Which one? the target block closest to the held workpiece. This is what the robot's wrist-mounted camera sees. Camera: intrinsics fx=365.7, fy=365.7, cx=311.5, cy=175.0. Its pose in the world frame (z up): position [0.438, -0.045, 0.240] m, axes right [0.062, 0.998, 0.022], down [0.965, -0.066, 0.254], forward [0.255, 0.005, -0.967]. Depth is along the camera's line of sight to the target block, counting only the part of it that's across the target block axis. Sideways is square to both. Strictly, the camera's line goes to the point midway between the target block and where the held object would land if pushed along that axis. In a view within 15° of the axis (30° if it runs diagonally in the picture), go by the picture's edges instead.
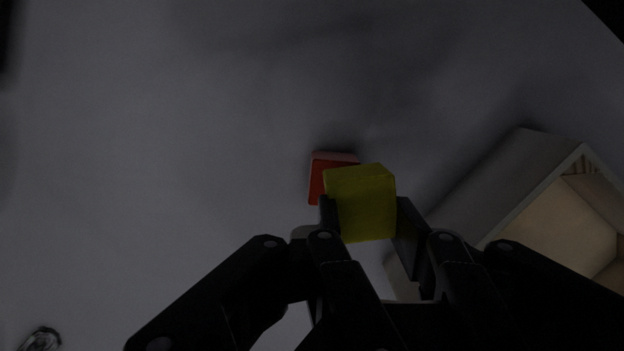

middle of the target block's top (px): (334, 184)
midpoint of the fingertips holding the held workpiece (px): (361, 213)
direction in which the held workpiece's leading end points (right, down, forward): [-0.03, -0.23, 0.97]
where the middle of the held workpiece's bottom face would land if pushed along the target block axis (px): (347, 177)

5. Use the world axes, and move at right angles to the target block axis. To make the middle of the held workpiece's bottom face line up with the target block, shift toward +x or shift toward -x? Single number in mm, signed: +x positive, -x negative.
4

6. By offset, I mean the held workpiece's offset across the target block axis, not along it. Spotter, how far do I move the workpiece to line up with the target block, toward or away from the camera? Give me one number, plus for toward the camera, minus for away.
-1 mm

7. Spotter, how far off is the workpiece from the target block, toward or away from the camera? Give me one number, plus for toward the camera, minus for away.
+1 mm

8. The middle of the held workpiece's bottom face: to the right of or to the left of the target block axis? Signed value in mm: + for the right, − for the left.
9

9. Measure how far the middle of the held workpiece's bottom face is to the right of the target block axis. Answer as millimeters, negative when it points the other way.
9

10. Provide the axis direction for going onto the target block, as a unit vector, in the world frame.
[0.00, 0.00, -1.00]

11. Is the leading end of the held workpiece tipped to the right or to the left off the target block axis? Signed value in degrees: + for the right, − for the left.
-1.1

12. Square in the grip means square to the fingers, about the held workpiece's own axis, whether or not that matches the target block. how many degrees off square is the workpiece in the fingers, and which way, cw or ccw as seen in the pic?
9.4° ccw

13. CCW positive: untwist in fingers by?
-9.4°

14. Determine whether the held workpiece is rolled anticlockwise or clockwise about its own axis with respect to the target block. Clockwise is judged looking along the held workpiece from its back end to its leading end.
anticlockwise

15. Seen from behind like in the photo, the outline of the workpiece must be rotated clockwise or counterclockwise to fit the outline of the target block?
clockwise

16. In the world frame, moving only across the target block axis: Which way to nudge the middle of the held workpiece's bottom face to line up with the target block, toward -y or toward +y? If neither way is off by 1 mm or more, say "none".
-y

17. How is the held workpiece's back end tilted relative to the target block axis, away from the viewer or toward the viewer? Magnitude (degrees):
toward, 1.3 degrees
